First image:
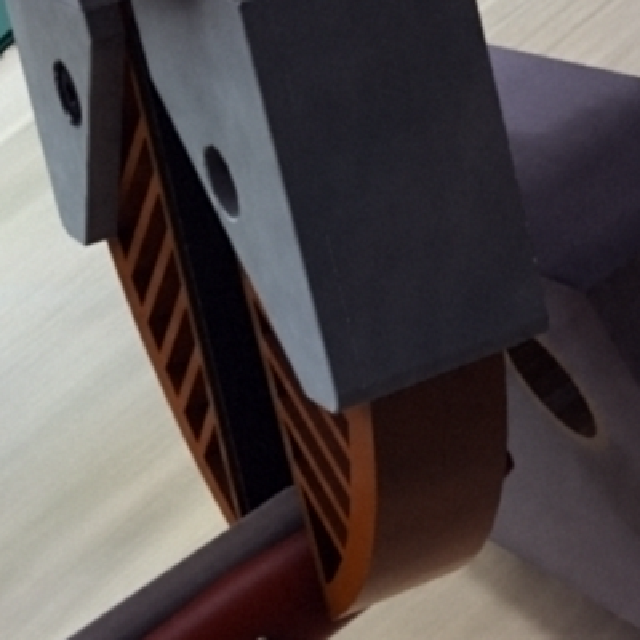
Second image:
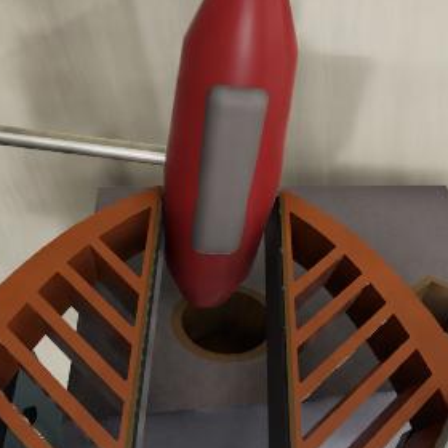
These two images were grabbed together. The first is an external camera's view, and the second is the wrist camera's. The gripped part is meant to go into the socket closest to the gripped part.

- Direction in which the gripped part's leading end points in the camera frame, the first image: [0.82, -0.55, 0.14]
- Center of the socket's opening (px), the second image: [227, 320]
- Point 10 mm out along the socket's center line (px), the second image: [230, 297]
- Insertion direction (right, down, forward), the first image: [0.82, -0.56, 0.16]
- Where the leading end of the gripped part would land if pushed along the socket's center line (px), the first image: [566, 387]
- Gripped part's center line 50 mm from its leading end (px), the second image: [227, 140]
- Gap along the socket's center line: 11.9 mm
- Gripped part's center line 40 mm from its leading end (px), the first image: [257, 599]

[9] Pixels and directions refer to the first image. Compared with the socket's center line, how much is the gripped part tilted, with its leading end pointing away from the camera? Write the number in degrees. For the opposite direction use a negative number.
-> -1
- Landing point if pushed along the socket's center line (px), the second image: [201, 322]

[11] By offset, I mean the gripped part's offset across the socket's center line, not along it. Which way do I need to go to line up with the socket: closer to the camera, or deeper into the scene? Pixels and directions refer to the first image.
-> Deeper into the scene.
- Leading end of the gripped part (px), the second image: [204, 294]
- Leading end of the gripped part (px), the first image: [497, 436]
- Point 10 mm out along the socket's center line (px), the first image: [489, 420]
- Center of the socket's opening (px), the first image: [547, 379]
